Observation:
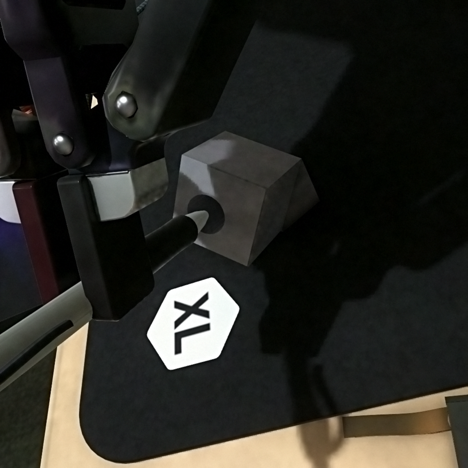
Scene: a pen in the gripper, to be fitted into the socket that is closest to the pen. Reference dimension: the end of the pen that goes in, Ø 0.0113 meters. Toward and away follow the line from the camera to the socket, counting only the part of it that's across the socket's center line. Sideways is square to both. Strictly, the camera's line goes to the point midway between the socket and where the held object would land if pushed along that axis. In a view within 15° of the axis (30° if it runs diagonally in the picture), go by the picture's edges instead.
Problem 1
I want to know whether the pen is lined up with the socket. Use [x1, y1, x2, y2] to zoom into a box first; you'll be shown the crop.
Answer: [120, 140, 250, 270]
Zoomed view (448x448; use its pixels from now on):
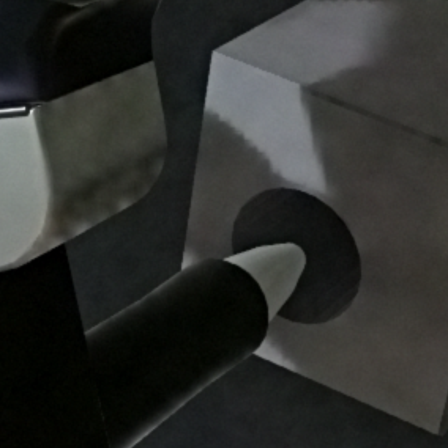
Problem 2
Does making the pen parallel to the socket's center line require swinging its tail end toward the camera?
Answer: No
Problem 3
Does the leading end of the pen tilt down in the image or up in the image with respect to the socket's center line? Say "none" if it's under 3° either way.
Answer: none
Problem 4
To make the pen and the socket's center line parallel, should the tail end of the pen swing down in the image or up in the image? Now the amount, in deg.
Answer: Down, 1°
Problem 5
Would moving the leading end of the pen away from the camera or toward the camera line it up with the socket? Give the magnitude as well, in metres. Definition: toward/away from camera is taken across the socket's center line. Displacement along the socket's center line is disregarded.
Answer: Away, 0.0002 m
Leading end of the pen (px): [291, 258]
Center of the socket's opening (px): [295, 257]
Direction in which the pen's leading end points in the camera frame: [0.37, -0.33, 0.87]
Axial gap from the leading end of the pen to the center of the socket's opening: 0.0010 m
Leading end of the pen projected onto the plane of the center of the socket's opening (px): [295, 254]
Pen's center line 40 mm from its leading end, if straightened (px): [87, 417]
